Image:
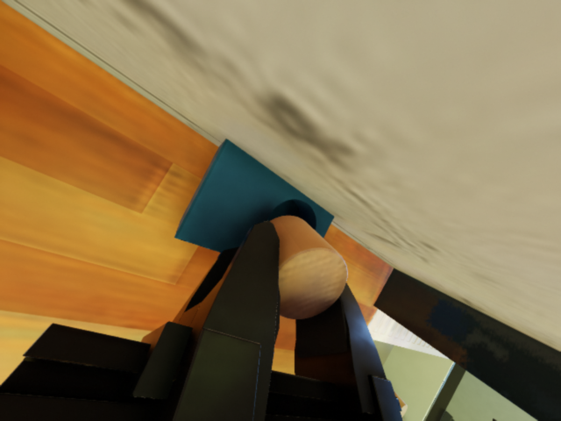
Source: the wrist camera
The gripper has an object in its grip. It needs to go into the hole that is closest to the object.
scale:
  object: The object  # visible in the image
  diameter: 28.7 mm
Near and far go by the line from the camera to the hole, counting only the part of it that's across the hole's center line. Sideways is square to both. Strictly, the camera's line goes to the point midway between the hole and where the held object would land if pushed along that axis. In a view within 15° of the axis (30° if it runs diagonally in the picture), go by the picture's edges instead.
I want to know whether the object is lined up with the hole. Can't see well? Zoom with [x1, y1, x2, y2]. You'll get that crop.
[190, 160, 360, 330]
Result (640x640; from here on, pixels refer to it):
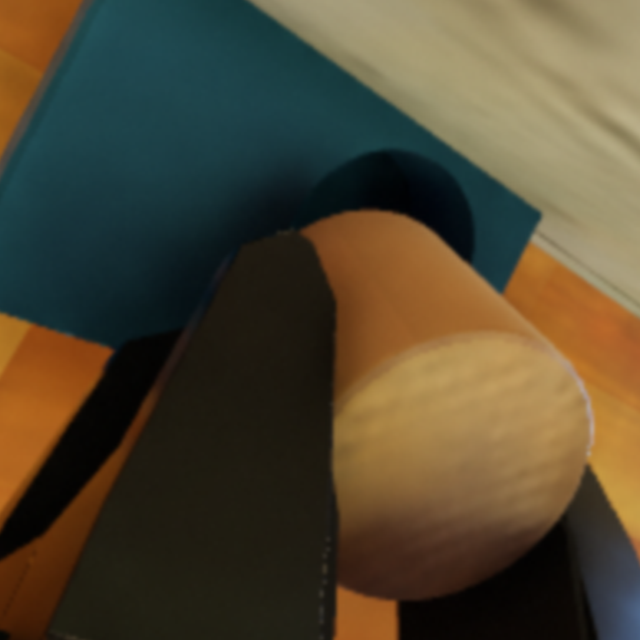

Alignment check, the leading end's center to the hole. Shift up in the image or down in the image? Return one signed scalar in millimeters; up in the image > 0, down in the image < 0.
+8.3

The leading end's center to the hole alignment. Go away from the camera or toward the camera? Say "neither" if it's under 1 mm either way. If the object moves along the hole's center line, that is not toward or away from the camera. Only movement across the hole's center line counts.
away

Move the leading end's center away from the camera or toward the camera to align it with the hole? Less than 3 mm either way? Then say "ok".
ok

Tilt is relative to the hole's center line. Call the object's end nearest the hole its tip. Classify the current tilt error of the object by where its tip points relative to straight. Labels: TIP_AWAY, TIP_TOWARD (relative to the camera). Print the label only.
TIP_AWAY

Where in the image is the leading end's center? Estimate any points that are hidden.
x=355, y=314

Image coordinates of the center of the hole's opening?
x=384, y=256

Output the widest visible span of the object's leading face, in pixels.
227 px

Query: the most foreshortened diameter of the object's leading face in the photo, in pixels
190 px

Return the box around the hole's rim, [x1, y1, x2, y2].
[282, 149, 474, 358]

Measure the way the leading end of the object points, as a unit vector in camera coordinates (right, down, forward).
[-0.27, -0.32, 0.91]

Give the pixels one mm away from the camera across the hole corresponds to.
6.1

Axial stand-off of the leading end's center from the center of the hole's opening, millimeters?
5.4 mm

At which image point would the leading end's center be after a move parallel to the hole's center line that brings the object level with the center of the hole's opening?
x=338, y=299
